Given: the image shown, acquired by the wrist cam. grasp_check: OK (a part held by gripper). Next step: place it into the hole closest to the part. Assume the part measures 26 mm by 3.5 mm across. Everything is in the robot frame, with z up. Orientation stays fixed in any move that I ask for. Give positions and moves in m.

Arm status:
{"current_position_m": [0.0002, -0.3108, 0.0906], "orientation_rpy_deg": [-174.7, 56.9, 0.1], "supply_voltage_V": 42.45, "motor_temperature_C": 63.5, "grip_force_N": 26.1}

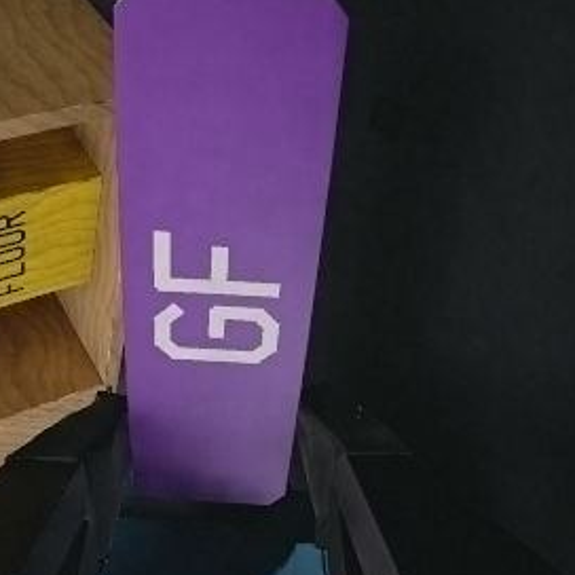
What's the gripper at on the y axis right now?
-0.3108
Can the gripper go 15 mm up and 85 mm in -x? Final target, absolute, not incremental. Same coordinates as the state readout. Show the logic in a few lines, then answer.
Now at [0.0002, -0.3108, 0.0906]
Move by [-0.0850, 0.0000, 0.0150]
x: 0.0002 - 0.0850 = -0.0848
y: -0.3108 + 0.0000 = -0.3108
z: 0.0906 + 0.0150 = 0.1056
Answer: [-0.0848, -0.3108, 0.1056]
